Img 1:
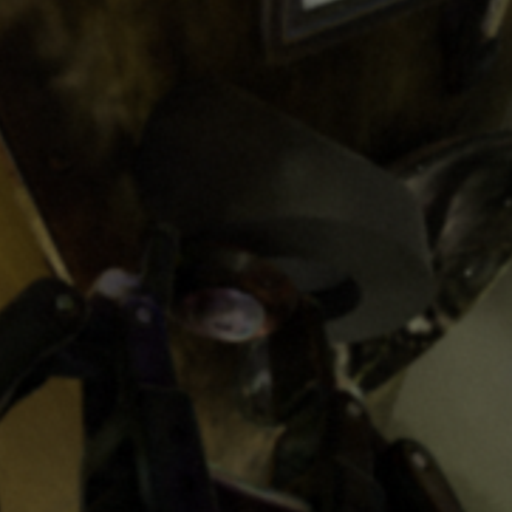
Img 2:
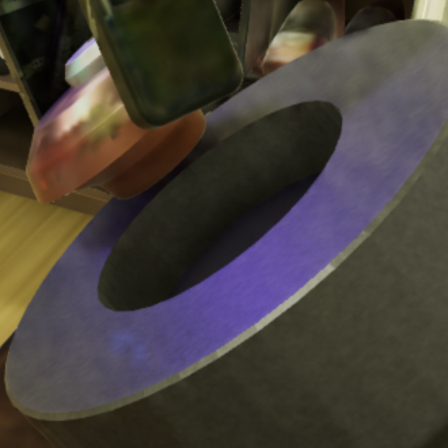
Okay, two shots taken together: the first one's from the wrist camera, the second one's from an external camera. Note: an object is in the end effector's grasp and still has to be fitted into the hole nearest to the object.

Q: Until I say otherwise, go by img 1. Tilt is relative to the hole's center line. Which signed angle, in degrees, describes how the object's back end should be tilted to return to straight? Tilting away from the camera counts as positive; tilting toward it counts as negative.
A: +2°

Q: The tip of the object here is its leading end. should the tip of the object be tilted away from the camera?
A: no

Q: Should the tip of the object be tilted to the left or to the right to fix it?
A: The tip should be tilted to the left.

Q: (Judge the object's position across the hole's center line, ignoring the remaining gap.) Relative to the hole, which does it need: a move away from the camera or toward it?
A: away

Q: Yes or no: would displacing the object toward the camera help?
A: No

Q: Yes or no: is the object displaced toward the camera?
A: Yes

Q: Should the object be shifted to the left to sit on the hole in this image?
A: No
